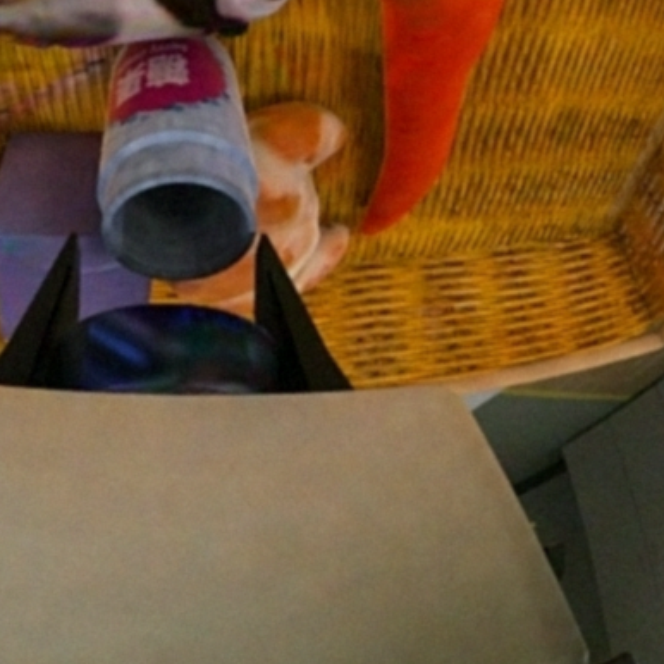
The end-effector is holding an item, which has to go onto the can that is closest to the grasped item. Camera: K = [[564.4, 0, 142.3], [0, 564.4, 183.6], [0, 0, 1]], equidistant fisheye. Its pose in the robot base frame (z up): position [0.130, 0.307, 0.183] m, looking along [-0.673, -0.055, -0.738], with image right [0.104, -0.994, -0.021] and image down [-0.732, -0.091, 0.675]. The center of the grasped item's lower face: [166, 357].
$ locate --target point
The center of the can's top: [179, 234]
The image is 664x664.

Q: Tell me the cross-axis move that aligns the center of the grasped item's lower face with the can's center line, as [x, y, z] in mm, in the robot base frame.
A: [6.0, -2.7, 0.0]
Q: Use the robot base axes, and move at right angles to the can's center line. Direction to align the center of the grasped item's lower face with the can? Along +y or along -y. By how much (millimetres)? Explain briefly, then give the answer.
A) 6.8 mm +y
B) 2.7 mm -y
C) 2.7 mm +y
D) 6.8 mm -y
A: Move right ≈ 3.6 mm, along [0.16, -0.99, 0.00]
Move farther from the camera ≈ -5.6 mm, along [-0.99, -0.16, 0.00]
y: 3.6 × -0.99 + -5.6 × -0.16 = -2.7 mm
Final answer: B
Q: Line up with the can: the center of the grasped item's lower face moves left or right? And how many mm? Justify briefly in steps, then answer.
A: Leading end at [166, 357], can at [179, 234]
Gap along the axis ≈ 33.0 mm
Pushed straight on, it lands at [166, 248]
Its miss has a component of 13.9 px left
Scale that way ≈ 3.85 px/mm
Offset = 13.9 / 3.85 = 3.6 mm
Final answer: 3.6 mm right
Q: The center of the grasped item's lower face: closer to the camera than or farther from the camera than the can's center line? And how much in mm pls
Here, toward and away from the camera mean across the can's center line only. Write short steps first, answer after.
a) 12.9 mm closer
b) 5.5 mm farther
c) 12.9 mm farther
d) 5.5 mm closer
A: Leading end at [166, 357], can at [179, 234]
Gap along the axis ≈ 33.0 mm
Pushed straight on, it lands at [166, 248]
Its miss has a component of 14.2 px farther from the camera
Scale that way ≈ 2.56 px/mm
Offset = 14.2 / 2.56 = 5.5 mm
Final answer: b
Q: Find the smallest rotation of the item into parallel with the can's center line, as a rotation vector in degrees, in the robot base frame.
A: [0, 4, 0]
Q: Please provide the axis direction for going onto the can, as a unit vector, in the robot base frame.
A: [0.00, 0.00, -1.00]
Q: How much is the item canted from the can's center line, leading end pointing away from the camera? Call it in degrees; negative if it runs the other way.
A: -4
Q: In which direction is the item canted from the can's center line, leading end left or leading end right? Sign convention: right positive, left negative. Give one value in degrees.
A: 1
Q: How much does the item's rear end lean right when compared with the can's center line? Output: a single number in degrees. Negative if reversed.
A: -1
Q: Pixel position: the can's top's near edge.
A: [178, 175]
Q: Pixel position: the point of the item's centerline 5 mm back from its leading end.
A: [166, 377]
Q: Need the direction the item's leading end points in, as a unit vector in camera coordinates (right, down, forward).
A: [0.04, -0.73, 0.68]
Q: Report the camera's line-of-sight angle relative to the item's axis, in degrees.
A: 64
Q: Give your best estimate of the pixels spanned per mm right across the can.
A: 3.9
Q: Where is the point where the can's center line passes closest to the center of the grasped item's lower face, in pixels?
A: [182, 344]
